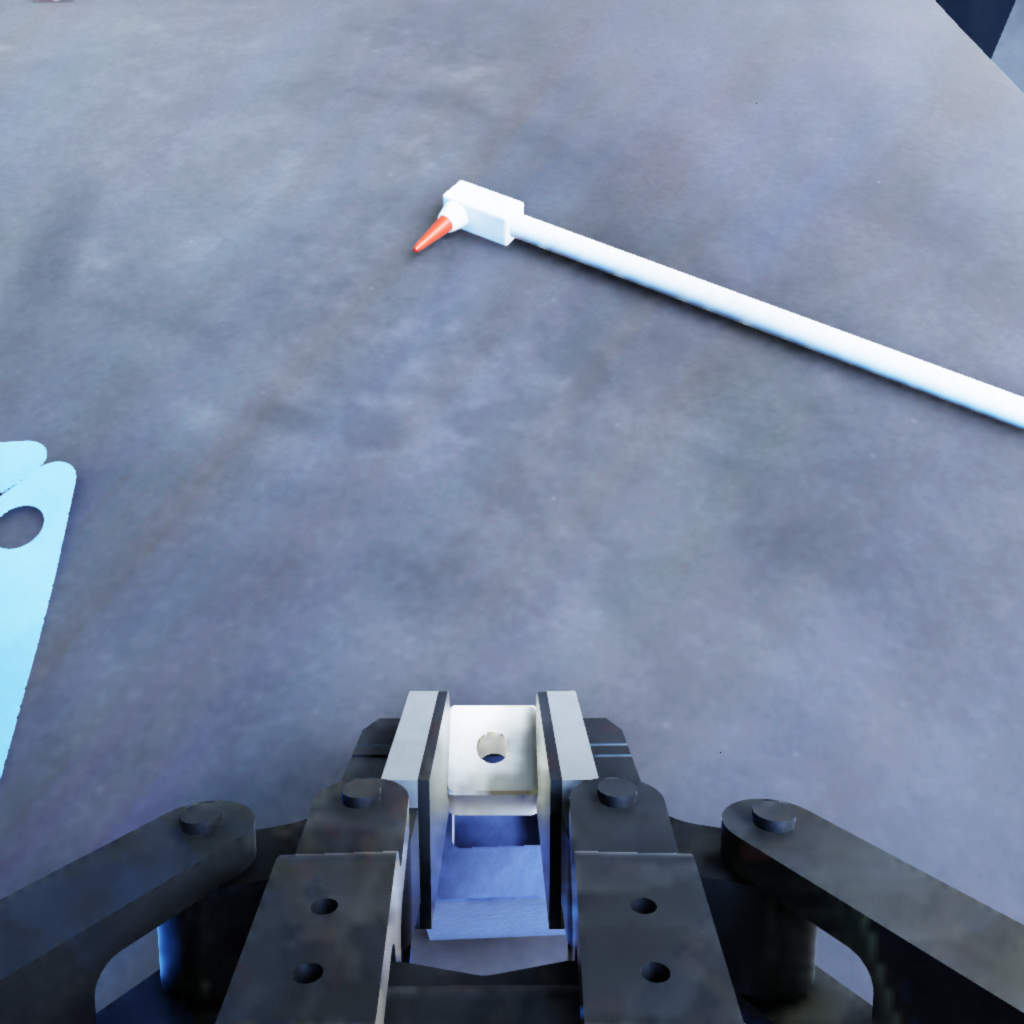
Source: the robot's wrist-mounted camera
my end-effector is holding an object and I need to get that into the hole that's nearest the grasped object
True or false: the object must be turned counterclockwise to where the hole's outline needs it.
True
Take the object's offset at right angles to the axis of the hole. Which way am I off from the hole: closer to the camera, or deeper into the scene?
Deeper into the scene.
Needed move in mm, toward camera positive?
2.9 mm
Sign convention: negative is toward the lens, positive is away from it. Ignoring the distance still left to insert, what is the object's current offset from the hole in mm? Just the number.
2.9
